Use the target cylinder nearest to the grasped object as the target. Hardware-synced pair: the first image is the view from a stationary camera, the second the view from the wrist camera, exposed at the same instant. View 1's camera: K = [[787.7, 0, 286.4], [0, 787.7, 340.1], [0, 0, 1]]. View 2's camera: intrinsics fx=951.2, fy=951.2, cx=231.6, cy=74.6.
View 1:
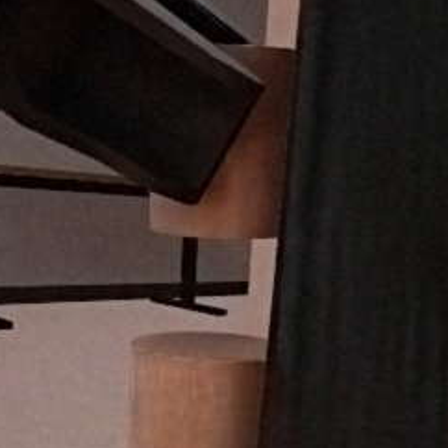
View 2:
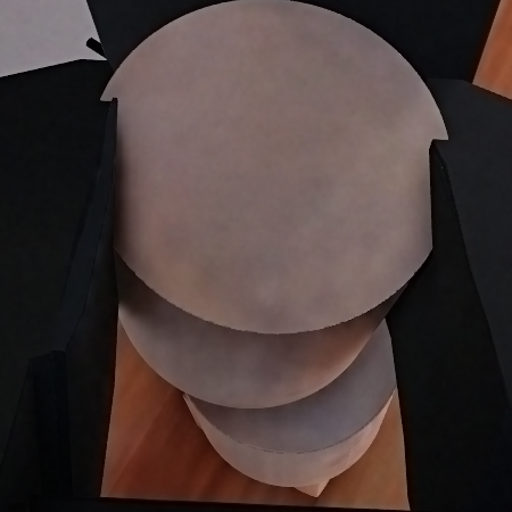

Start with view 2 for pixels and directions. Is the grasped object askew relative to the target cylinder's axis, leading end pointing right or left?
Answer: Left
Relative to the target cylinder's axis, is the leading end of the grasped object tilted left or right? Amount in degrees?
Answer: Left, 6.0 deg
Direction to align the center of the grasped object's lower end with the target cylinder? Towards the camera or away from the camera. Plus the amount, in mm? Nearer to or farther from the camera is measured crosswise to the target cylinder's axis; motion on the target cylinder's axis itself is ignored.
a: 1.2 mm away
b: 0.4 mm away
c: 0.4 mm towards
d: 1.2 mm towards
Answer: d
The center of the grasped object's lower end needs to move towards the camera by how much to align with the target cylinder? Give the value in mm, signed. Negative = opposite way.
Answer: 1.2
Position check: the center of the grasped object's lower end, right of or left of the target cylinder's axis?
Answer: Left
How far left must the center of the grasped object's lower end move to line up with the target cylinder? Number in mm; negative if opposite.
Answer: -4.0
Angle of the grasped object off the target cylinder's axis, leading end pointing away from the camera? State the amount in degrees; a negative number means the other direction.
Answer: 1.5
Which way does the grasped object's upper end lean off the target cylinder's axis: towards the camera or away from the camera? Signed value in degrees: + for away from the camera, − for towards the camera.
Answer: -1.5
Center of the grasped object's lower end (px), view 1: (230, 228)
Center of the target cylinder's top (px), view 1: (213, 344)
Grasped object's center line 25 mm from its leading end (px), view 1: (231, 83)
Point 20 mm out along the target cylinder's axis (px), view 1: (218, 232)
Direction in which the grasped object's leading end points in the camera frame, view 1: [-0.02, 0.97, 0.26]
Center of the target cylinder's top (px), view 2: (287, 329)
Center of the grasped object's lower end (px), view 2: (247, 267)
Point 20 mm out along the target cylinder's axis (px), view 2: (286, 277)
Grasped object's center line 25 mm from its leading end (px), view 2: (266, 174)
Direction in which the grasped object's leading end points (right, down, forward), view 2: [-0.05, 0.48, 0.87]
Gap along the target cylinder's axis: 20.8 mm
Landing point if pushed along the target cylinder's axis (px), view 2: (255, 322)
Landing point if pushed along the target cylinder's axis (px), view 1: (224, 341)
